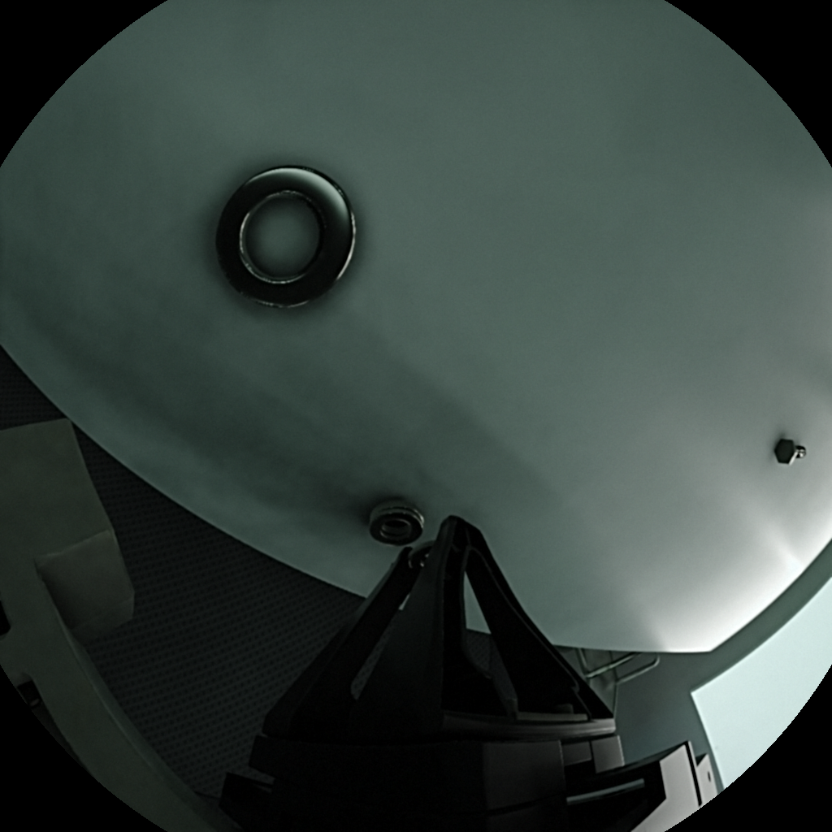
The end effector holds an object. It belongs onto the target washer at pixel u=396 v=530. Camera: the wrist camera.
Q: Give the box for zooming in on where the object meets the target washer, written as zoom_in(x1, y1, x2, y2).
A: zoom_in(310, 430, 530, 650)
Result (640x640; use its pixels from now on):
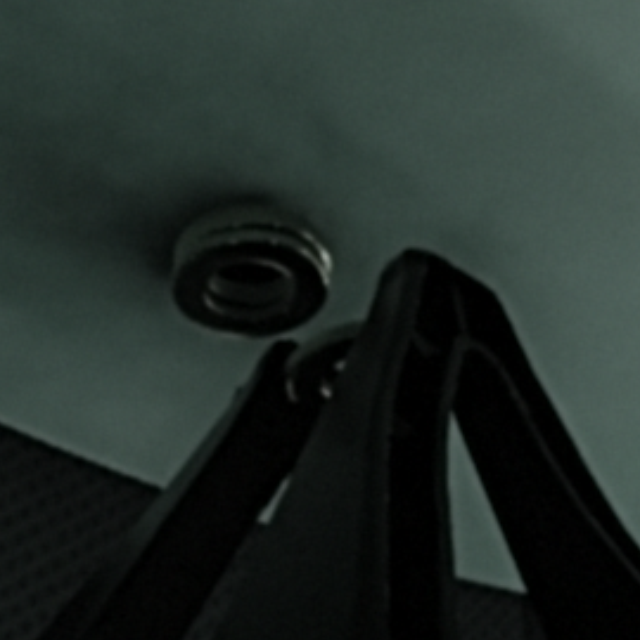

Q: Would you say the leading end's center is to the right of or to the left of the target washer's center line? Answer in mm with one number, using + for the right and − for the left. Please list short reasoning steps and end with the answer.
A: Leading end at (369, 365), target washer at (250, 293)
Gap along the axis ≈ 13.2 mm
Pushed straight on, it lands at (358, 280)
Its miss has a component of 108.7 px to the right
Scale that way ≈ 8.16 px/mm
Offset = 108.7 / 8.16 = 13.3 mm
Answer: 13.3

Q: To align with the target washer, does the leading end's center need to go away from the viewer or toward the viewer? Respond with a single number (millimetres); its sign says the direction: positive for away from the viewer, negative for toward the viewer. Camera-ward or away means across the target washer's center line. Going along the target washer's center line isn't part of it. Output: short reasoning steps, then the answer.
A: Leading end at (369, 365), target washer at (250, 293)
Gap along the axis ≈ 13.2 mm
Pushed straight on, it lands at (358, 280)
Its miss has a component of 5.6 px toward the viewer
Scale that way ≈ 5.16 px/mm
Offset = 5.6 / 5.16 = 1.1 mm
Answer: 1.1

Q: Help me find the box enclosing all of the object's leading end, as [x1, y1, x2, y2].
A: [282, 317, 454, 407]

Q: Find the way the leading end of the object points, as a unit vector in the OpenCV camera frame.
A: [-0.09, -0.56, 0.82]
